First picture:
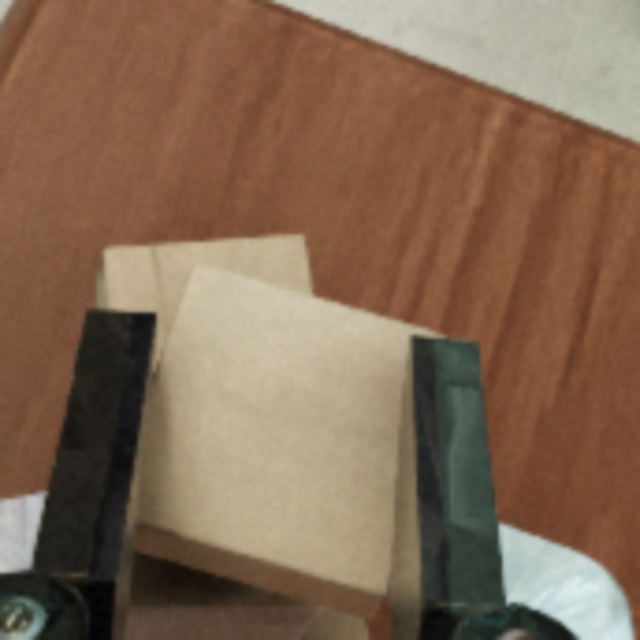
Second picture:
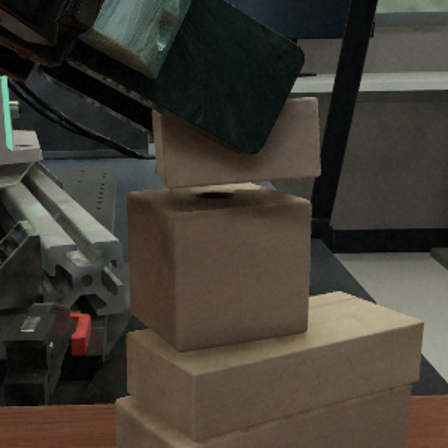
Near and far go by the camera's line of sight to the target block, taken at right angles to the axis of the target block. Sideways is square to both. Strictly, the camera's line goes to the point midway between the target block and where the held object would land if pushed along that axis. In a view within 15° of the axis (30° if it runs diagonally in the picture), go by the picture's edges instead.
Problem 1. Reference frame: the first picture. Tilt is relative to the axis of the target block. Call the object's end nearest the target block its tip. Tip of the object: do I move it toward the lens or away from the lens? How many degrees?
Toward the lens, 3°
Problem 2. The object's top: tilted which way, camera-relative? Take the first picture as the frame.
Toward the camera.
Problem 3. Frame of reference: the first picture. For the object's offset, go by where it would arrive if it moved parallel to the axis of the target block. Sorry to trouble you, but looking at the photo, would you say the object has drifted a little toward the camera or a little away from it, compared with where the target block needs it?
away
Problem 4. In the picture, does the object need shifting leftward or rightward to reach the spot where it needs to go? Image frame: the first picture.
It needs shifting leftward.
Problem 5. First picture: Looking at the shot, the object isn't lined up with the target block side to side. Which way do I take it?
Left
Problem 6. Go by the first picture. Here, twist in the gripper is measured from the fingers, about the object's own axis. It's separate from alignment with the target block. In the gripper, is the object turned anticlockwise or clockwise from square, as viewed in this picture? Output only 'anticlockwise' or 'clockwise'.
clockwise
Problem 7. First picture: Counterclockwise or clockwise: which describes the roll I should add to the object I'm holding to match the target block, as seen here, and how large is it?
Counterclockwise, 17°.
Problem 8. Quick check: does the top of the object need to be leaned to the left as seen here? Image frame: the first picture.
No.
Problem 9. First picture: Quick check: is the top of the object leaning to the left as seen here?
Yes.
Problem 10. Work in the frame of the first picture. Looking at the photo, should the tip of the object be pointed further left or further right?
It should be pointed further left.
